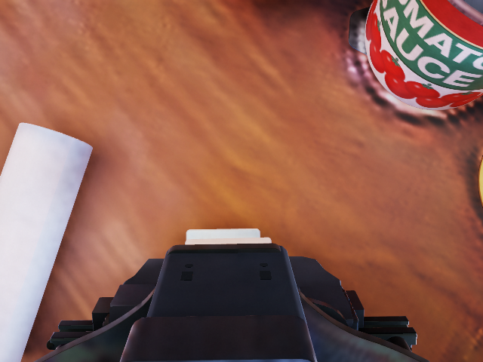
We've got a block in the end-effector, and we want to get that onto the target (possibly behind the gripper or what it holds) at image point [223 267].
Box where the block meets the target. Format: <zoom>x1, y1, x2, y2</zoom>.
<zoom>140, 180, 310, 350</zoom>
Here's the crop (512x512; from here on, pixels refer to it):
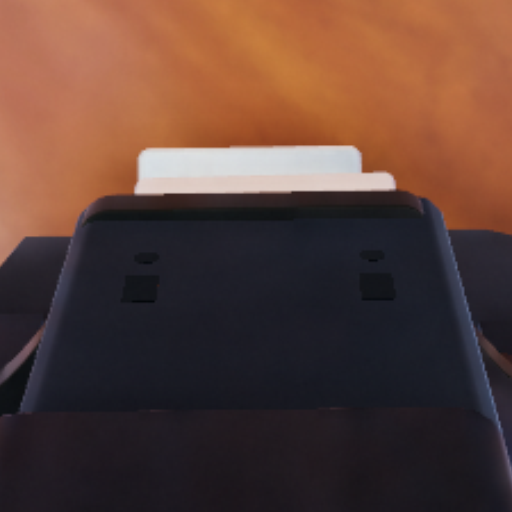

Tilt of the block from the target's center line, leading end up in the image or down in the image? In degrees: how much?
Can't tell exactly from this view: probably between 38° up and 19° down. A closer look or another angle would help.

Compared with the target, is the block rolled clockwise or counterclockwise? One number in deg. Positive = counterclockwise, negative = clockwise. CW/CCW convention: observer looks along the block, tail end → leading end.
1

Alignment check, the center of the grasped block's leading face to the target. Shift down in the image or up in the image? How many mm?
2.5 mm up

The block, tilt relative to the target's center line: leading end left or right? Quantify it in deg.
Hard to tell from this view: somewhere between 19° left and 38° right. I'd look again from closer, or from another side.

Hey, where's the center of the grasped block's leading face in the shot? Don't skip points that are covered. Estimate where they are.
(267, 285)

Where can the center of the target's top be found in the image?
(250, 261)

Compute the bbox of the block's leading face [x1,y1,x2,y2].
[135, 170, 394, 397]

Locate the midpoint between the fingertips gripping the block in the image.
(267, 282)

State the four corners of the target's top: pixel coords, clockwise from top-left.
(137, 147), (361, 144), (365, 378), (136, 381)

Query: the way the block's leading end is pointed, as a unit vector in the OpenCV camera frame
[-0.02, -0.24, 0.97]

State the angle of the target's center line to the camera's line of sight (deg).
2

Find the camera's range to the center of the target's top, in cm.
20.9 cm

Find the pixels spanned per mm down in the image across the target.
7.7

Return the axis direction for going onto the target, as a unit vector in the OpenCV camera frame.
[-0.01, 0.13, 0.99]

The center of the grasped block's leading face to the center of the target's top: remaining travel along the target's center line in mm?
Unclear when looking along the axis: roughly 0 to 20 mm. A side view would settle it.

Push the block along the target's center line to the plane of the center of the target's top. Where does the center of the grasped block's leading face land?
(268, 281)
